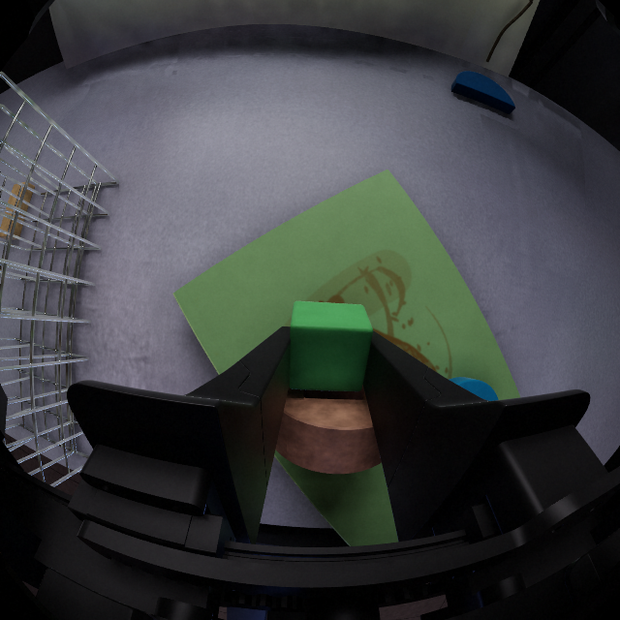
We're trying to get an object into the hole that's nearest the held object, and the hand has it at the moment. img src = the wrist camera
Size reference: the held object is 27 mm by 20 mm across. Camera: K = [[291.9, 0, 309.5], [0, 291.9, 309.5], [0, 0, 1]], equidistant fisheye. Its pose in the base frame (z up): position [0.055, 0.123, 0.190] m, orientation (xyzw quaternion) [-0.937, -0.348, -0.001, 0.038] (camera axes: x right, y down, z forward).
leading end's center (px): [324, 375]
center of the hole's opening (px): [337, 386]
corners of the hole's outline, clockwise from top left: [304, 373], [365, 376], [375, 399], [303, 397]
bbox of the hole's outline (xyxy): [303, 373, 375, 399]
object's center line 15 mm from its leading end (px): [327, 342]
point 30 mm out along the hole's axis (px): [344, 315]
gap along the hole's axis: 6.2 mm
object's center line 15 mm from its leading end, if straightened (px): [327, 339]
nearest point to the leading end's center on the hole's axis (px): [339, 372]
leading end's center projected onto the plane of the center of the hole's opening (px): [323, 389]
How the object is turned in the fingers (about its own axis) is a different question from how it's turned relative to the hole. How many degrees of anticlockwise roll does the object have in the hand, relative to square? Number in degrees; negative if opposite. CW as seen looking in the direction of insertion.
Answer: -1
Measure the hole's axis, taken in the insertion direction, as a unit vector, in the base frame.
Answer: [0.58, -0.75, -0.31]
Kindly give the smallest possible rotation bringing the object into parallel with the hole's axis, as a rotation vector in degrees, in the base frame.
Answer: [-9, -7, 0]
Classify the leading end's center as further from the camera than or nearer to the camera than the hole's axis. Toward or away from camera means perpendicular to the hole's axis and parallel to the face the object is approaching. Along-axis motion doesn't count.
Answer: nearer
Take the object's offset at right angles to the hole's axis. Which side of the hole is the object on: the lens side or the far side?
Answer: the lens side
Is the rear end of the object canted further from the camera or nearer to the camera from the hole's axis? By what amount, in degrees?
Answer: 11° nearer
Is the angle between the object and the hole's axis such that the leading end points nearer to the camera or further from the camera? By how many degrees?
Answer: 11° further
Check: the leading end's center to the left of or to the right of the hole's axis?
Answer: left
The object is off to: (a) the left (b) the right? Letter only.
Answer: a
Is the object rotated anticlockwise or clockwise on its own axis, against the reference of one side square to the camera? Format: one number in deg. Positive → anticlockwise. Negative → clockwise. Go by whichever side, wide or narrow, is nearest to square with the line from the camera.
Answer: 6
